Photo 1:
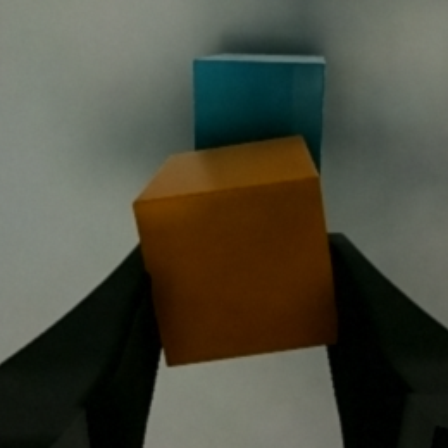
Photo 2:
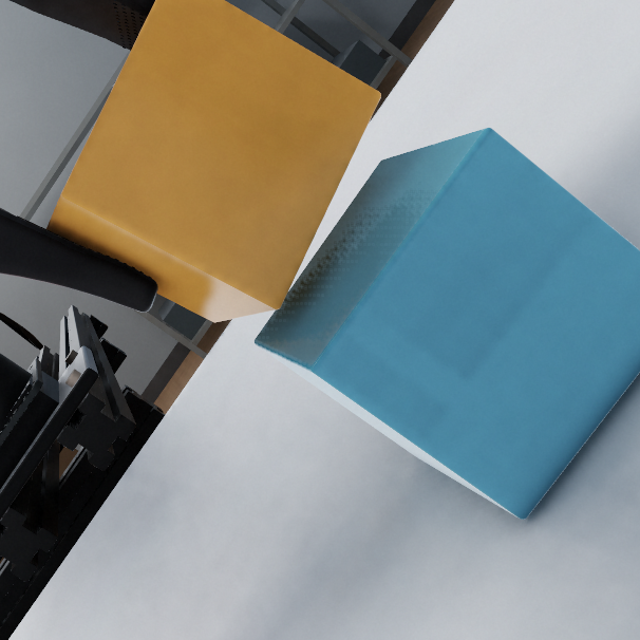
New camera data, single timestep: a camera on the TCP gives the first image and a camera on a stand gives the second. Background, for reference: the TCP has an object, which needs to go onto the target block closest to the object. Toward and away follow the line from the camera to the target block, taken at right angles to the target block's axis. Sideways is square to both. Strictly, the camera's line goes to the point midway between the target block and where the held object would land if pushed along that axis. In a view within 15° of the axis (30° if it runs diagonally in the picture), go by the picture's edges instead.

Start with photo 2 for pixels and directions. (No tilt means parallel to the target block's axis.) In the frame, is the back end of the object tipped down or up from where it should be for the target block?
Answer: down
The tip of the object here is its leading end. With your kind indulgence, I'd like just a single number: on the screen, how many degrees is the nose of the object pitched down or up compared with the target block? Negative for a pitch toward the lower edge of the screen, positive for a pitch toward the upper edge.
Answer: +7.3°
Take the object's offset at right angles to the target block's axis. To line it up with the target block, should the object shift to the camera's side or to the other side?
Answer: the camera's side
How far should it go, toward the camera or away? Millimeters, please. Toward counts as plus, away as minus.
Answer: +24 mm
